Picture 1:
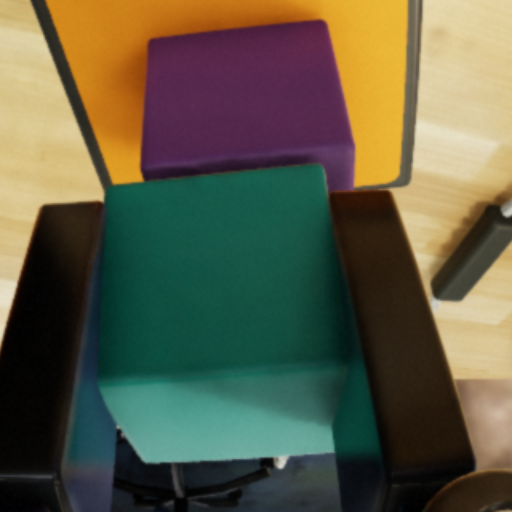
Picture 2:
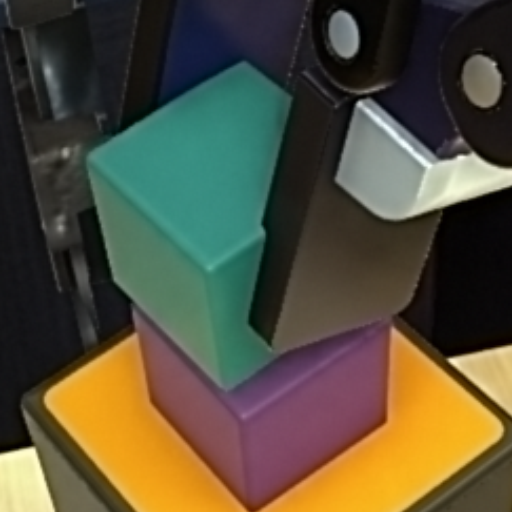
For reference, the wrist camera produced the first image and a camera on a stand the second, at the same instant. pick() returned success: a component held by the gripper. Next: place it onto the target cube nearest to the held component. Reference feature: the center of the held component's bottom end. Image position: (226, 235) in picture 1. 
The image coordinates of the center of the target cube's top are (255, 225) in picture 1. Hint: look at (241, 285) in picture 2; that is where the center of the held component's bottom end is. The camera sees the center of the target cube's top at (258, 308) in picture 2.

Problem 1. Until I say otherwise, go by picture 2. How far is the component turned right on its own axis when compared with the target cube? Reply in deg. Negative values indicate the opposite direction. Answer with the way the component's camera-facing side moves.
1
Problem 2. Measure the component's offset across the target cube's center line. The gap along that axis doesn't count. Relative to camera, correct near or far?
Near
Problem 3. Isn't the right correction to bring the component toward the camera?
Yes
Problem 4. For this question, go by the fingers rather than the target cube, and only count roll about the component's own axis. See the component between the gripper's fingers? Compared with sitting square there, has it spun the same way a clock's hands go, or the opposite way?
It has spun the opposite way to a clock's hands, by 6°.
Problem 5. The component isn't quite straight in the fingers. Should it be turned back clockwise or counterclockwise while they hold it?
It should be turned back clockwise, 6 degrees.
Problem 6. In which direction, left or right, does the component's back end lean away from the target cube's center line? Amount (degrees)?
left, 1°
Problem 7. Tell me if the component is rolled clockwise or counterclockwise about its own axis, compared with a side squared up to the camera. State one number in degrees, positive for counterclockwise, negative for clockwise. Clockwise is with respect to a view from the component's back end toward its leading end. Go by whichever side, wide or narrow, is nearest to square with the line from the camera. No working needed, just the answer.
33
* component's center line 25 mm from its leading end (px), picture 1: (229, 423)
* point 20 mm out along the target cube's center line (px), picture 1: (264, 367)
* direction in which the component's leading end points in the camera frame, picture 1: [0.03, -0.79, 0.61]
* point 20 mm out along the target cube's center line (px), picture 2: (251, 209)
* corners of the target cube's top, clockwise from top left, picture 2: (126, 299), (274, 207), (396, 318), (241, 421)
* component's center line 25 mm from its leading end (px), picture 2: (225, 157)
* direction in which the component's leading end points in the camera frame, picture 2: [0.17, 0.61, 0.77]
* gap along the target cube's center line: 0.13 cm
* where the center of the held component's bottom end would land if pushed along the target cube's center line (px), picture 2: (242, 291)
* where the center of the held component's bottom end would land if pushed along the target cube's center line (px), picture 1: (225, 227)
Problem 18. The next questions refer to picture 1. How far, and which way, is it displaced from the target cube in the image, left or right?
3.8 mm left
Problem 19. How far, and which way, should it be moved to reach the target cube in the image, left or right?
3.8 mm right
